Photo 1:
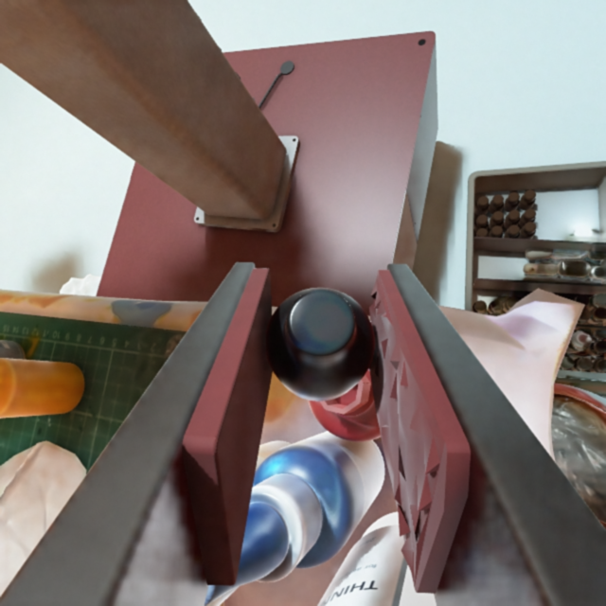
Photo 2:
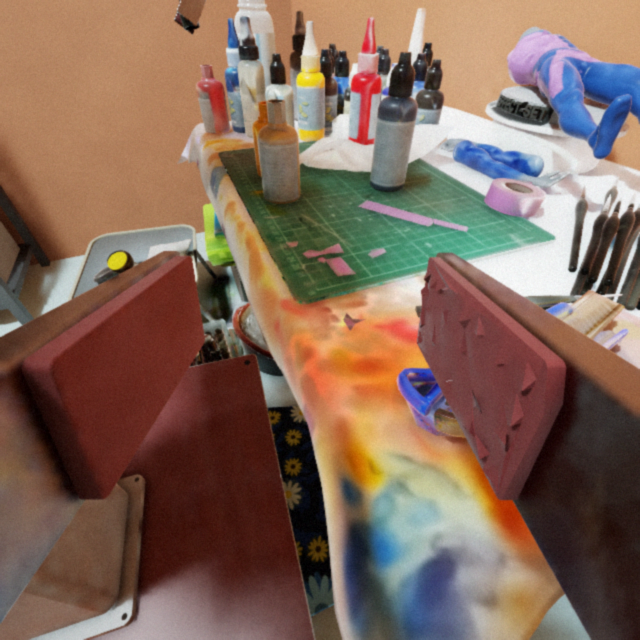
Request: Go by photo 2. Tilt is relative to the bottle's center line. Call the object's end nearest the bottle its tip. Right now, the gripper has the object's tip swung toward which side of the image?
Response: Right
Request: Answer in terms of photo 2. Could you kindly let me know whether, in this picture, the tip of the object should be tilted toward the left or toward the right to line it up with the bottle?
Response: The tip should be tilted toward the left.
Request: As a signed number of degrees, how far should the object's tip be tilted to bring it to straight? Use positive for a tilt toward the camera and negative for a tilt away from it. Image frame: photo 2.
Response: -17°
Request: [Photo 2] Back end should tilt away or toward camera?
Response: toward
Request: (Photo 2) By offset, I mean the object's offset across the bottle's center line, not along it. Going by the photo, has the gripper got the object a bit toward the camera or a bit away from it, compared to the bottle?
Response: A bit away from the camera, 3.6 mm.
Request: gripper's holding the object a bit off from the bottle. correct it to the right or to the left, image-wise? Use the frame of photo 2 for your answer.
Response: to the right
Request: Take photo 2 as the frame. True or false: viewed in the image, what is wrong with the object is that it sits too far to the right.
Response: False
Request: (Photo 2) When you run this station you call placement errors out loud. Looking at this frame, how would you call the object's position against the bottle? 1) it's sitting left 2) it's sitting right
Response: 1
